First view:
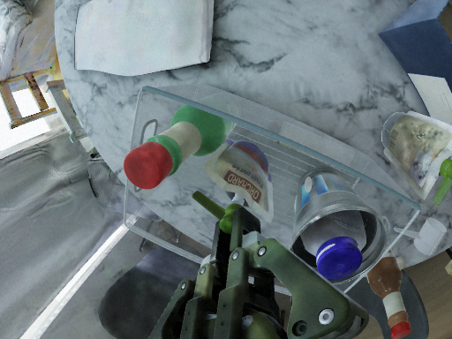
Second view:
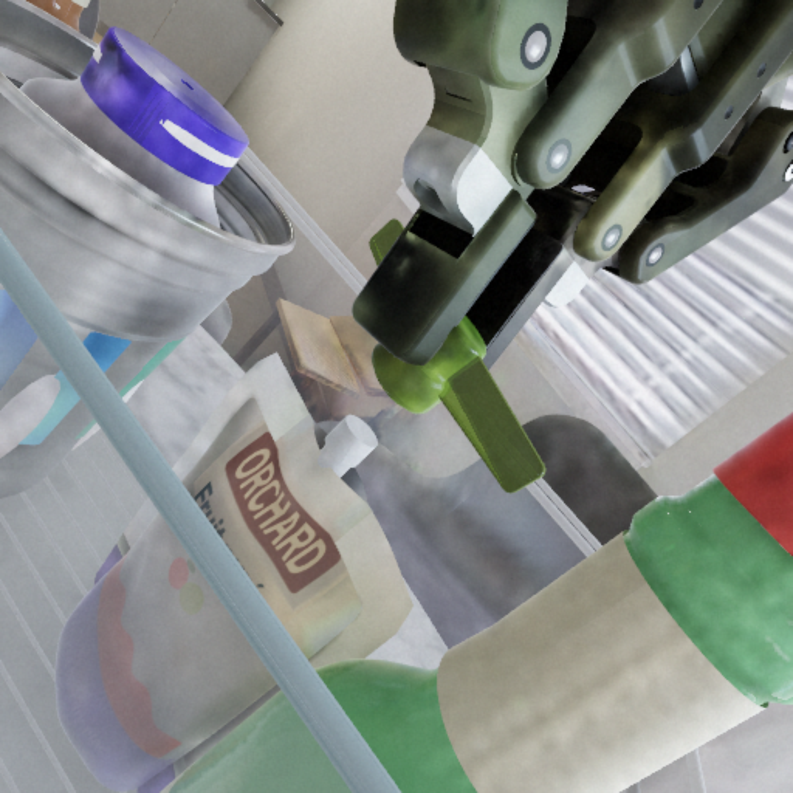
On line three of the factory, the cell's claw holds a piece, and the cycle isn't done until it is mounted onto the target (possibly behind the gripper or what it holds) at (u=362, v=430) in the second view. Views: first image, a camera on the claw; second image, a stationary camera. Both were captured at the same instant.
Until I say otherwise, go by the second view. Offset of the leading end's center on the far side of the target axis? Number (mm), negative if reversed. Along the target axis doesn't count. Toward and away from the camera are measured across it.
-3.1
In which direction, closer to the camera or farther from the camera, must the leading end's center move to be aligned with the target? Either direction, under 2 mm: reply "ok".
Farther
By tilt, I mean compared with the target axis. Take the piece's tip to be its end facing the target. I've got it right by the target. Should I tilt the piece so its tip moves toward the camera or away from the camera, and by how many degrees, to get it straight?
Tip toward the camera, 5.4°
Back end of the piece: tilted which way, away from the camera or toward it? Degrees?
Toward the camera, 5.4°
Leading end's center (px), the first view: (237,212)
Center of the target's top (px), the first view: (236,205)
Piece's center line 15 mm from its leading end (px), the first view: (230,222)
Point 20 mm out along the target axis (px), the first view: (231,219)
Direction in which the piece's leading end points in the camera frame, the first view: [0.33, -0.29, 0.90]
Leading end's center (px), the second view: (393,384)
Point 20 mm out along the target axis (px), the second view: (422,371)
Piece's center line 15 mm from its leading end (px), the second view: (447,343)
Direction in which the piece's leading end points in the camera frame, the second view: [-0.74, 0.55, 0.39]
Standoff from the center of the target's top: 14.3 mm
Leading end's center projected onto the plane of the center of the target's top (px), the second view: (350,427)
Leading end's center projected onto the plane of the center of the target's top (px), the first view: (240,202)
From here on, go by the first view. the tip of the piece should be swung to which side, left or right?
left
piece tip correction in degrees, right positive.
-7.9
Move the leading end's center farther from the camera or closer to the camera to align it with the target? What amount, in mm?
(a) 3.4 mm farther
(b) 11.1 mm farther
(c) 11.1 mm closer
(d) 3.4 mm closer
a
